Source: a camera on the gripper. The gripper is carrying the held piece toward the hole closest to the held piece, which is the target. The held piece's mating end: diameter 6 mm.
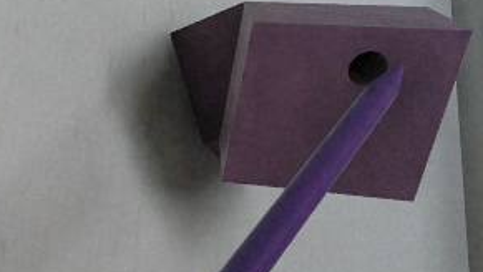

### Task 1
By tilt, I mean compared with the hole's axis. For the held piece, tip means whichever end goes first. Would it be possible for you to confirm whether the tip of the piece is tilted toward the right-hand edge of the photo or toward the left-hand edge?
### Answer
It is tilted toward the right-hand edge.
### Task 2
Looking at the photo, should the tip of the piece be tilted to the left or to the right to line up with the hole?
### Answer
To the left.
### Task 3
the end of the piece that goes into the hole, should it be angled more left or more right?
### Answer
left
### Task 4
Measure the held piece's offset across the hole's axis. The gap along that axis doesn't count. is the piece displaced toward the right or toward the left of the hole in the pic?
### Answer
toward the right
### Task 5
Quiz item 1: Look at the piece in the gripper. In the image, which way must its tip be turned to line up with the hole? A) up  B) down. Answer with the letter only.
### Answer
B
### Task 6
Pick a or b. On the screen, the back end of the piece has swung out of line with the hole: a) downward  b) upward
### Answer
a
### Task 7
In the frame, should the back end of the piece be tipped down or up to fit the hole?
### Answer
up
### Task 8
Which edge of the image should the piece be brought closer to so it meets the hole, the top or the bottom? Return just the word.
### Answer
bottom
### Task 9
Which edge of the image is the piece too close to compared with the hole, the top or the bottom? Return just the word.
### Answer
top
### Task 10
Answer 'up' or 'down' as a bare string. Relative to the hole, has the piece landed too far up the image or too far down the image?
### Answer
up
